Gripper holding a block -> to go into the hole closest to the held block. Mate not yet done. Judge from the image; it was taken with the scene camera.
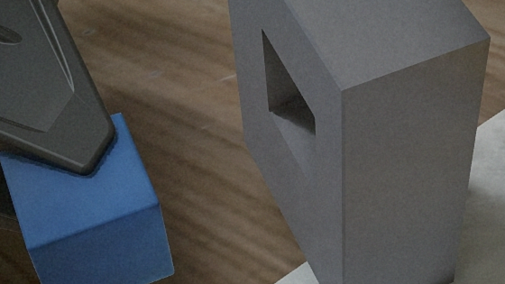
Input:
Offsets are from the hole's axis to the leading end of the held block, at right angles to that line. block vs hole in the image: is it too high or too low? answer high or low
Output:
low
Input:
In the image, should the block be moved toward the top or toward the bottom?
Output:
Top
